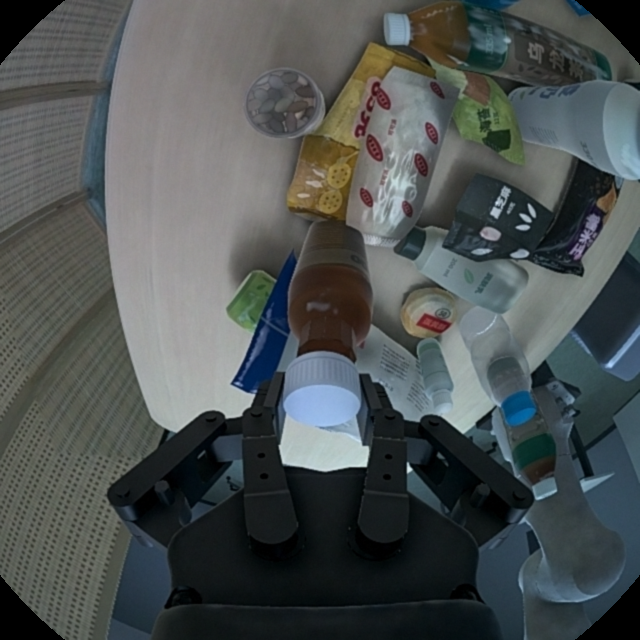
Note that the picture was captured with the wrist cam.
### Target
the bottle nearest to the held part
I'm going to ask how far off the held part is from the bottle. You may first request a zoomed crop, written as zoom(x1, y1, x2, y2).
zoom(280, 320, 400, 440)
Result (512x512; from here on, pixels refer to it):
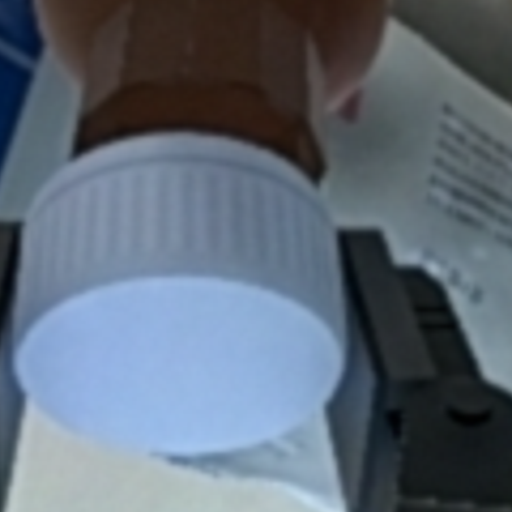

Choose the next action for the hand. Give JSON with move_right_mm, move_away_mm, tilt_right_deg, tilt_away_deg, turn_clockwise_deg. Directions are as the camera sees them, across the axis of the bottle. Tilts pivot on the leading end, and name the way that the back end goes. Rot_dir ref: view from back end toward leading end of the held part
{"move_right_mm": 1.4, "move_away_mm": -3.3, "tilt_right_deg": -4, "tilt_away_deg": 0, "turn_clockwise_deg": 0}
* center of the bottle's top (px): (196, 168)
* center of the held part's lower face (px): (179, 236)
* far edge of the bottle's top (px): (188, 249)
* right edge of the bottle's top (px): (324, 179)
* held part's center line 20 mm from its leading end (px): (179, 369)
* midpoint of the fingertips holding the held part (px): (178, 310)
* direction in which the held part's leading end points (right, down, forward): [0.00, -0.62, 0.78]
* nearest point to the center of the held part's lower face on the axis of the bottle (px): (192, 220)
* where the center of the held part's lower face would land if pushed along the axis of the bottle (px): (184, 184)
